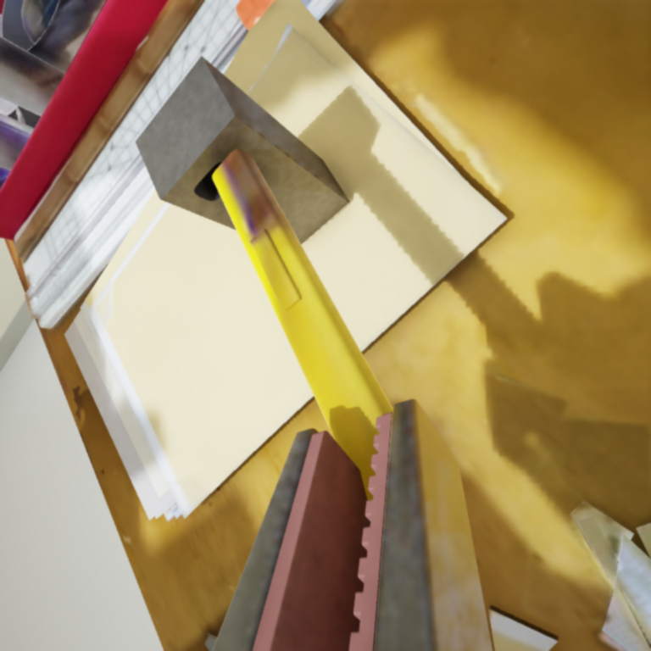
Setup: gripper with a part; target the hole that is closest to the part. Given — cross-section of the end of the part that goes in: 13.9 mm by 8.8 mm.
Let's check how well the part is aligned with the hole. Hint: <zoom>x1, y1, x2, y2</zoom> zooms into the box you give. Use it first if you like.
<zoom>160, 90, 390, 320</zoom>
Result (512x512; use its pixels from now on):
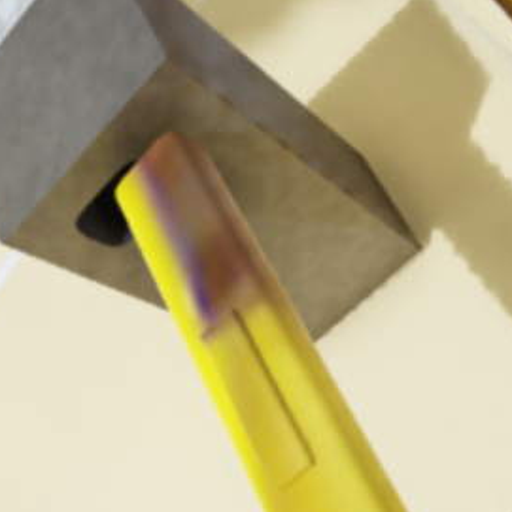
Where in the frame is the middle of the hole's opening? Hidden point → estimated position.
x=127, y=205
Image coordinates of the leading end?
x=157, y=167
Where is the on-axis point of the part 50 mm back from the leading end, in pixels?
x=289, y=423
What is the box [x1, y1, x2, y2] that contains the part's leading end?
[116, 126, 198, 205]
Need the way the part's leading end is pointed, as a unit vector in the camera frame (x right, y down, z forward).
[-0.42, -0.79, 0.44]
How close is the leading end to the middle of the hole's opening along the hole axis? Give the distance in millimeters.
1.2 mm
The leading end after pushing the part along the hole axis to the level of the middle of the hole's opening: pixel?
x=154, y=161
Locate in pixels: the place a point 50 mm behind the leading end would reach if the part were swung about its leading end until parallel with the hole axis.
x=304, y=443
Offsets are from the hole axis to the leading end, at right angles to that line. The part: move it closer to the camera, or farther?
Farther
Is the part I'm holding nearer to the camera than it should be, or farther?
It's nearer than it should be.
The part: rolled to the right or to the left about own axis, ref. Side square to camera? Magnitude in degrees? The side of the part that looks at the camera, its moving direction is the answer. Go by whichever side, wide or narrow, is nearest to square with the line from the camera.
left, 25°
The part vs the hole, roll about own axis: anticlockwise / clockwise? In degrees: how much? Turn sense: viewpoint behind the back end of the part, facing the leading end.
0°
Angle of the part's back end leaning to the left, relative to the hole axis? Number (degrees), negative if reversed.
1
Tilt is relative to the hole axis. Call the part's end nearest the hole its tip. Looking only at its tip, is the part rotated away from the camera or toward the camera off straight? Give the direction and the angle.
Away from the camera, 7°
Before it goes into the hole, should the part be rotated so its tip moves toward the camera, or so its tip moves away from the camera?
It should be rotated so its tip moves toward the camera.
